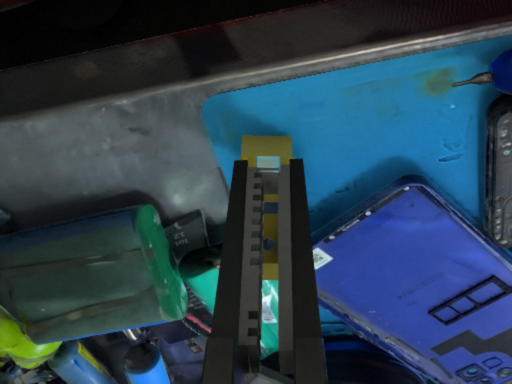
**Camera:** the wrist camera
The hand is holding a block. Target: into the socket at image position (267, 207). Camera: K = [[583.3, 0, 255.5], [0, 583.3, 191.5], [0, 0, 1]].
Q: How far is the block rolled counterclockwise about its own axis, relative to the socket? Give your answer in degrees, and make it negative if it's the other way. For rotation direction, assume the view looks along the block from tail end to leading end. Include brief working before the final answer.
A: Across its leading end, its midline runs from x=258, y=189 to x=281, y=189
Matched to the socket, that would run from x=258, y=189 to x=281, y=189
So it's rolled about 0°
Answer: 0
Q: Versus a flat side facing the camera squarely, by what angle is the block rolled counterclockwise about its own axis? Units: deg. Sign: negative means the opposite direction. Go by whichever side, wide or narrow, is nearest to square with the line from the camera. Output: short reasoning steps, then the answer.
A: Across its leading end, its midline runs from x=258, y=189 to x=281, y=189
Square to the camera, that would run from x=258, y=189 to x=281, y=190
So it's rolled about 1° counterclockwise
Answer: 1
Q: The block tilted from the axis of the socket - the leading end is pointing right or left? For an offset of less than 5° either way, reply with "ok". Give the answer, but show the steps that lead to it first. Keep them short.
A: Leading end at x=270, y=189
10 mm back along its center line: x=270, y=167
If it were straight, that would be at x=271, y=167
The difference has a component of 0.5 px left
At about 3.8 px/mm, that's 0.5 / 3.8 = 0.1 mm
Its tail end leans asin(0.1 / 10) = 1° that way, so its leading end points right
Answer: ok
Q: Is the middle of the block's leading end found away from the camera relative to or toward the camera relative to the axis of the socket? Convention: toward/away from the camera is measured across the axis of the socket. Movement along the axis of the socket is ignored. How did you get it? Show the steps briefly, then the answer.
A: Leading end at x=270, y=189, socket at x=267, y=207
Gap along the axis ≈ 21.9 mm
Pushed straight in, it lands at x=267, y=230
Its miss has a component of 22.8 px toward the camera
Scale that way ≈ 2.71 px/mm
Offset = 22.8 / 2.71 = 8.4 mm
Answer: toward
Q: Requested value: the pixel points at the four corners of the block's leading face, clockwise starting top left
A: x=258, y=184, x=281, y=184, x=281, y=195, x=258, y=195
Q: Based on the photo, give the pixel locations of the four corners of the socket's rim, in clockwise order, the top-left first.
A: x=256, y=201, x=279, y=202, x=279, y=213, x=256, y=213
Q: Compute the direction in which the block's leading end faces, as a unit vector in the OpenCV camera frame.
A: [0.00, 0.57, 0.82]
